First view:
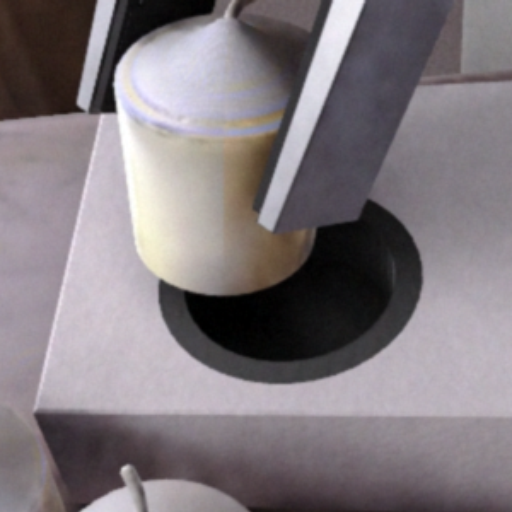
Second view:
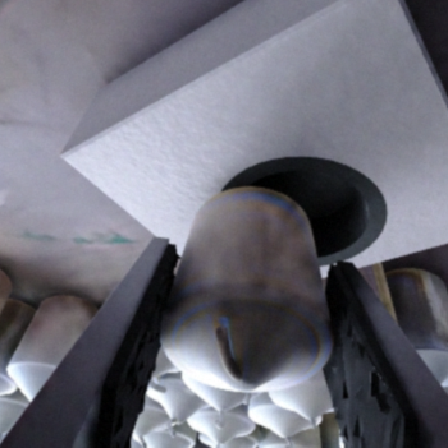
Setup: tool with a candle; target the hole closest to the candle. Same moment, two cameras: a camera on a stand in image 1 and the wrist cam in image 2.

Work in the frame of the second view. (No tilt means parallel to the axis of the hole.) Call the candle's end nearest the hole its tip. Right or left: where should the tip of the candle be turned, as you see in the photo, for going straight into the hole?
right

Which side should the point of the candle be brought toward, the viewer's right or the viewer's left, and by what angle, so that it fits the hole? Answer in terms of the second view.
The viewer's right, 1.7°

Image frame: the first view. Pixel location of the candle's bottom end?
[224, 241]

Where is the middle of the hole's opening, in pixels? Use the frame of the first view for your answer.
[287, 277]

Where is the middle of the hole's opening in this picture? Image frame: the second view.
[299, 219]

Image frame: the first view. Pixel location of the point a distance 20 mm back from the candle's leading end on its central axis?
[223, 156]

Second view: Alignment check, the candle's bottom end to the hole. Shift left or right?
right

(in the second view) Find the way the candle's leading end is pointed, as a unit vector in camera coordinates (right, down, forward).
[0.05, -0.53, 0.85]

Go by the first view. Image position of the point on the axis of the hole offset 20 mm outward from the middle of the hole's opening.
[278, 202]

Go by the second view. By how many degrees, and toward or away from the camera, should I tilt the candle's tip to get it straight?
8.6 degrees, toward the camera.

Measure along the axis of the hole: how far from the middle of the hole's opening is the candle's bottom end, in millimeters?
3.6 mm

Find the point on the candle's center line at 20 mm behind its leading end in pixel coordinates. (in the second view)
[248, 284]

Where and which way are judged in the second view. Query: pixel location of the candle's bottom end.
[251, 229]

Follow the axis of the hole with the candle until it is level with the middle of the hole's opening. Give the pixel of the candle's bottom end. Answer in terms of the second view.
[252, 219]

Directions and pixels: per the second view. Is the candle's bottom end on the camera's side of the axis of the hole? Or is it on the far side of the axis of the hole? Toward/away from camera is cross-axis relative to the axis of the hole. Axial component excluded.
far side

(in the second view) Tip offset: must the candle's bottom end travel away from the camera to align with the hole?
no

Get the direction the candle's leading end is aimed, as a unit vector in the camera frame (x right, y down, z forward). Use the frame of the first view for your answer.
[0.05, 0.68, 0.73]

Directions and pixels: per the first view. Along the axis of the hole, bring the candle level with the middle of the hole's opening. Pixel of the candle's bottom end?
[226, 253]

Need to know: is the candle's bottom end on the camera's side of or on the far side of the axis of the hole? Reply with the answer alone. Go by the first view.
far side

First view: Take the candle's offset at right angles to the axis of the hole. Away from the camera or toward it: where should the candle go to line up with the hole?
Toward it
